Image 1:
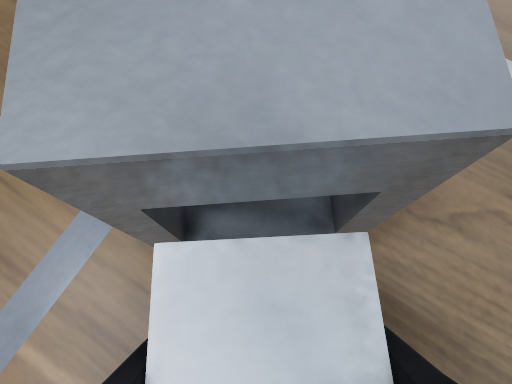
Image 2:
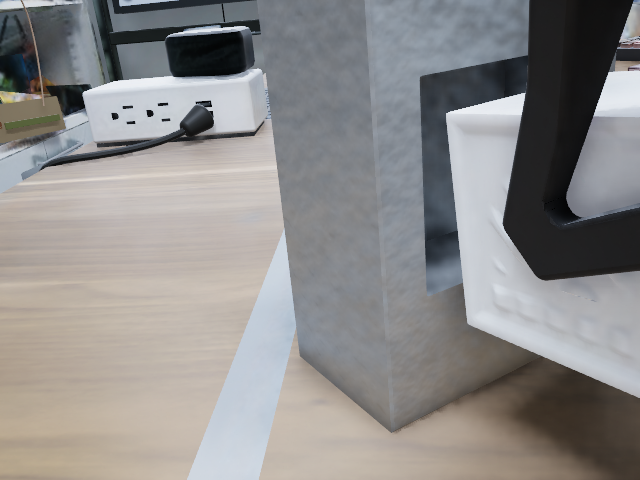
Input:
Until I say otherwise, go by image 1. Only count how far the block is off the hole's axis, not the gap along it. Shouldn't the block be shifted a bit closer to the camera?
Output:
Yes

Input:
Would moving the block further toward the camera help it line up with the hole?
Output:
Yes

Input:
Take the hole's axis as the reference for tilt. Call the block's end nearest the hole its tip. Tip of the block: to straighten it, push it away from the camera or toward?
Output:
Toward
